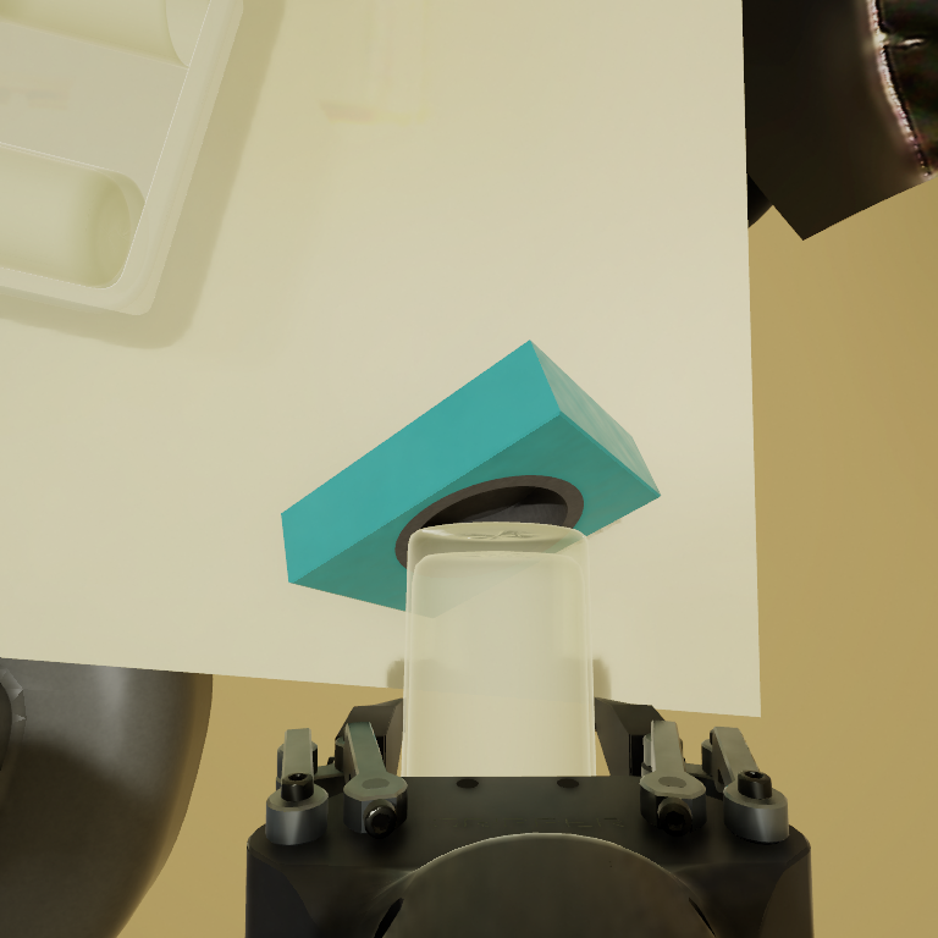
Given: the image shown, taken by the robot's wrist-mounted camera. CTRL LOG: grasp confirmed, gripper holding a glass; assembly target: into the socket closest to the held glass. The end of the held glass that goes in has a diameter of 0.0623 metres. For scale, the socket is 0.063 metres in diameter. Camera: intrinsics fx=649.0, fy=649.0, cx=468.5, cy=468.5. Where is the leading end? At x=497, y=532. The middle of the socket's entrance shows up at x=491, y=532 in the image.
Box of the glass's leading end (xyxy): [412, 520, 584, 541]
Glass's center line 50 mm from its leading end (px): x=498, y=682
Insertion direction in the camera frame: [-0.25, -0.81, 0.54]
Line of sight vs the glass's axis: 83 degrees
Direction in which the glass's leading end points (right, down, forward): [0.01, -0.98, 0.22]

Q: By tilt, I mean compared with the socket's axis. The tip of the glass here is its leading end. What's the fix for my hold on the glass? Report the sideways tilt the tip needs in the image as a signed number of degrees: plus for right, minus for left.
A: -17°

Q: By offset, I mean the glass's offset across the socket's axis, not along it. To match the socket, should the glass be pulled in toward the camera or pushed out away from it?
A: Pushed out

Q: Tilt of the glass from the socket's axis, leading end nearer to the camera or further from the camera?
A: Nearer

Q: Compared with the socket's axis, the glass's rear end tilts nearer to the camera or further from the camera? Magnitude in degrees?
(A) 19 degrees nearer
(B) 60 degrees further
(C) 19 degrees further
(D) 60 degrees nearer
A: C
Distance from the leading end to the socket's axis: 24.9 mm
